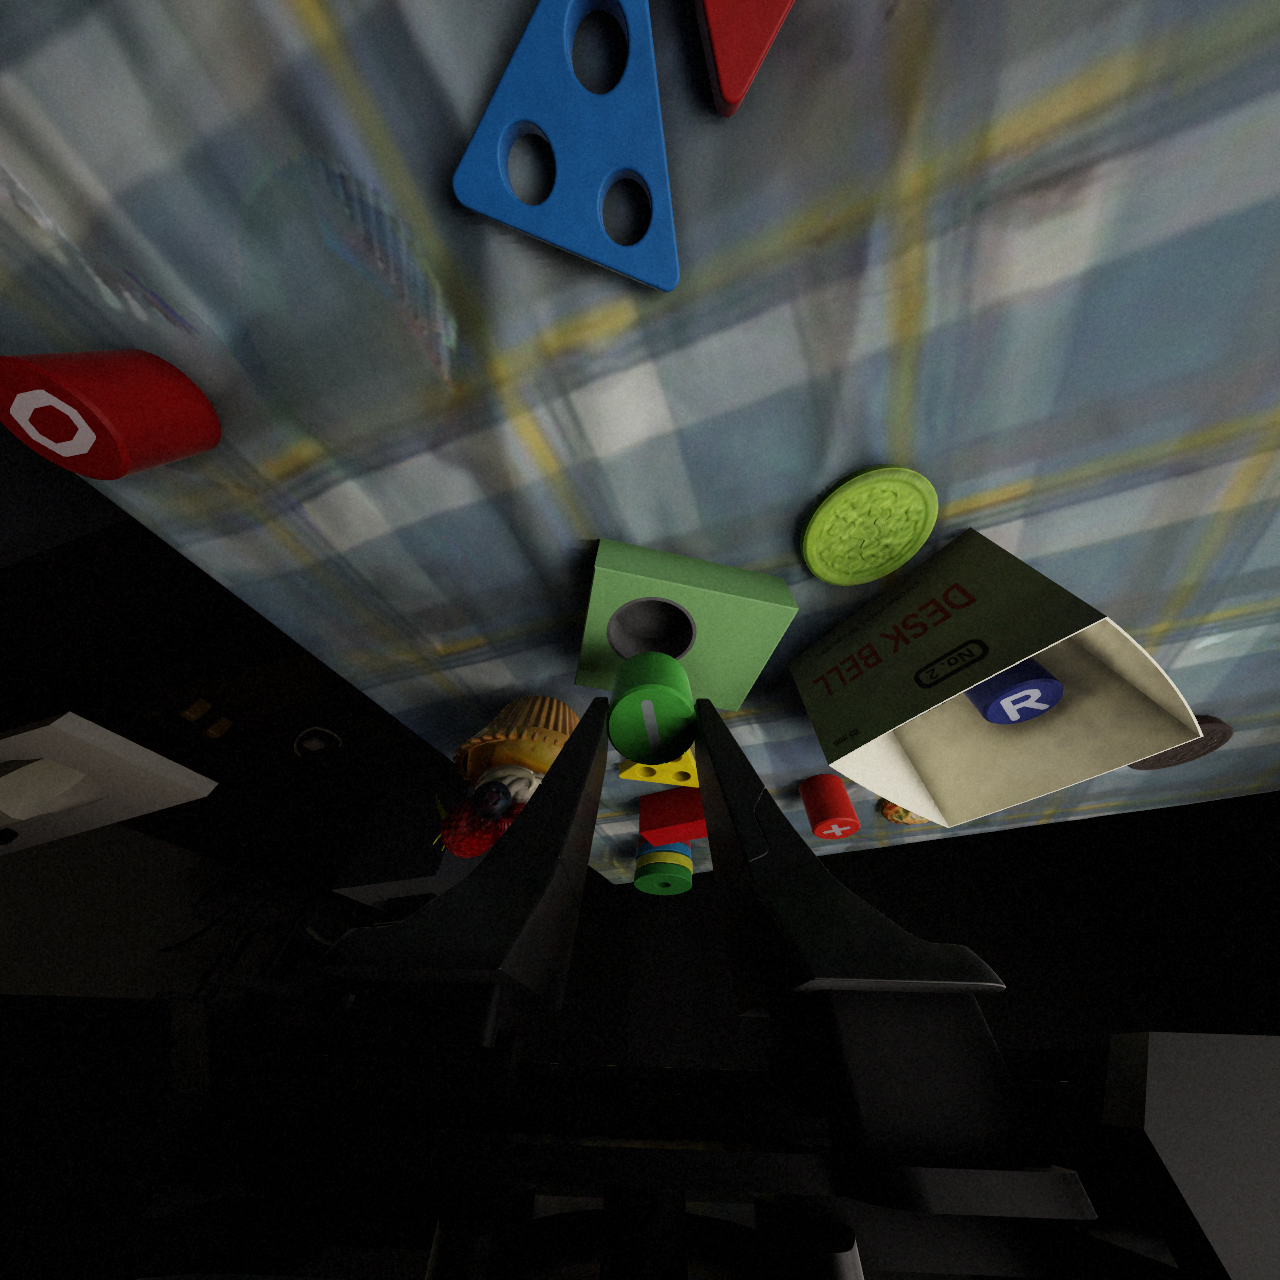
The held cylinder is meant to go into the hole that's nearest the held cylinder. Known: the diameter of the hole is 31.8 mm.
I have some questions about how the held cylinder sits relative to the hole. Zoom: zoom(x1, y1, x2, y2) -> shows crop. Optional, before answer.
zoom(490, 570, 790, 870)
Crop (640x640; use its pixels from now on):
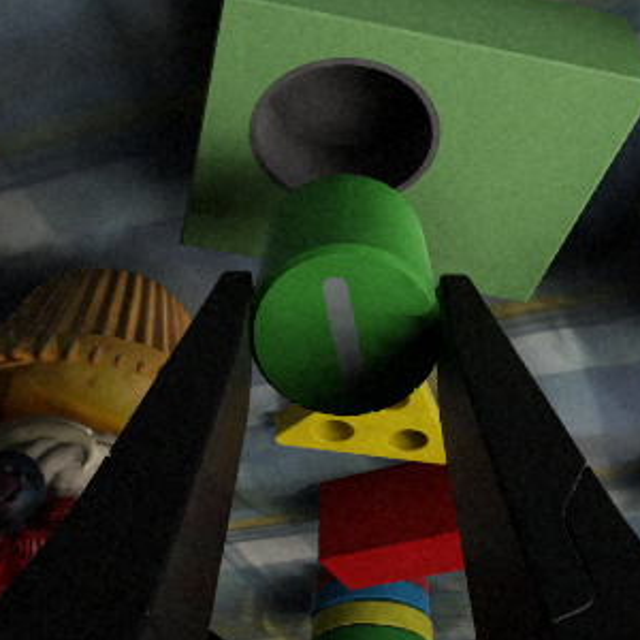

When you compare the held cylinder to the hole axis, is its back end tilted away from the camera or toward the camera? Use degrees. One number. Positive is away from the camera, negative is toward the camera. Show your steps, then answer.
If it were straight, the held cylinder would be seen about 47° from end-on
It's seen about 25° from end-on
Its back end leans 47 - 25 = 22° toward the camera, so its leading end points away from the camera
So: -22

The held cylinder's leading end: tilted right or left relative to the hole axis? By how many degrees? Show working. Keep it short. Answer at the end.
Leading end at [344, 246]
30 mm back along its center line: [345, 336]
If it were straight, that would be at [345, 395]
The difference has a component of 0.6 px right
At about 6.9 px/mm, that's 0.6 / 6.9 = 0.1 mm
Its back end leans asin(0.1 / 30) = 0° that way
So: 0 degrees

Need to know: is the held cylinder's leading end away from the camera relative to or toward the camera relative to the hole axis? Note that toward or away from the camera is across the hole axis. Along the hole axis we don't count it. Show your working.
Leading end at [344, 246], hole at [344, 137]
Gap along the axis ≈ 15.9 mm
Pushed straight in, it lands at [343, 185]
Its miss has a component of 48.1 px away from the camera
Scale that way ≈ 4.06 px/mm
Offset = 48.1 / 4.06 = 11.8 mm
So: away
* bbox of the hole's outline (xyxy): [257, 64, 432, 201]
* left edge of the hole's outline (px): [256, 138]
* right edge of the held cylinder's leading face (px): [423, 246]
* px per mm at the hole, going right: 5.5
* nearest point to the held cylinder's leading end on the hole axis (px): [344, 197]
